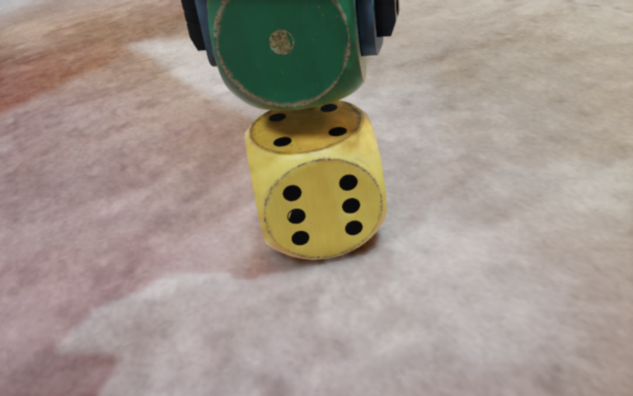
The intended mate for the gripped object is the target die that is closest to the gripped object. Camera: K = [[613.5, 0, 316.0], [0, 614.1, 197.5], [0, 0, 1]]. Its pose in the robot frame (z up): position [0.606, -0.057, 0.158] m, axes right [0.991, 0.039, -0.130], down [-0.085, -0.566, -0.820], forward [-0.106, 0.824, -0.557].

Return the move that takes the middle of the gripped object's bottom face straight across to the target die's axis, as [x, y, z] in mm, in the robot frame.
[0.0, -5.7, 0.0]
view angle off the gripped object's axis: 71.7 deg

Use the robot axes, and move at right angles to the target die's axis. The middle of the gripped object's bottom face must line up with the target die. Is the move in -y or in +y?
-y
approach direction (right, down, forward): [0.13, 0.82, 0.56]

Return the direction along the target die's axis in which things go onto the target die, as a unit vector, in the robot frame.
[0.00, 0.00, -1.00]

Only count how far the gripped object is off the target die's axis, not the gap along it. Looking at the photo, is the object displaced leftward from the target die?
No

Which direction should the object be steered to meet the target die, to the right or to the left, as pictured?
It should be steered to the left.
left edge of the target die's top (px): (245, 133)

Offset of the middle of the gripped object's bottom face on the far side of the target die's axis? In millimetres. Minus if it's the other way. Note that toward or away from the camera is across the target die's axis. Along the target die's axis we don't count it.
5.6

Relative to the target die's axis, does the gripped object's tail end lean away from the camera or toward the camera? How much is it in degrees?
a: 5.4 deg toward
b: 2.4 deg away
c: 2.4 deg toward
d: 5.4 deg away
d

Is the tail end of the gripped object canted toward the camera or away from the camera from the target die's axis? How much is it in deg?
away, 5.4 deg
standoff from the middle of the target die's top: 12.4 mm
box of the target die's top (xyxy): [245, 96, 367, 156]
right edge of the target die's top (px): (367, 114)
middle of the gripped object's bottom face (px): (302, 88)
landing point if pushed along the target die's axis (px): (307, 117)
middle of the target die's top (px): (306, 124)
